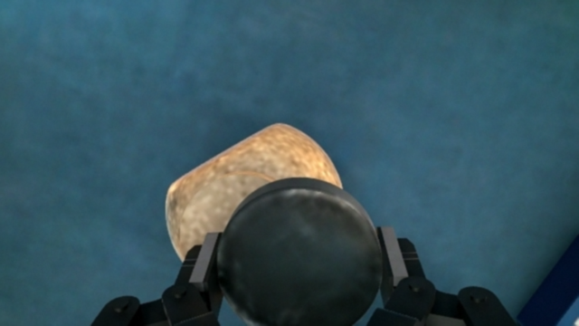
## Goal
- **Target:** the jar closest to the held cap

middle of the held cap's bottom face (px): [300, 252]
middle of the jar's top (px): [242, 237]
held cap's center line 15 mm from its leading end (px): [299, 267]
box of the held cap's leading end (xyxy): [223, 177, 377, 322]
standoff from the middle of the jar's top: 4.6 mm
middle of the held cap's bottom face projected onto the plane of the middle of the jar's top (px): [300, 248]
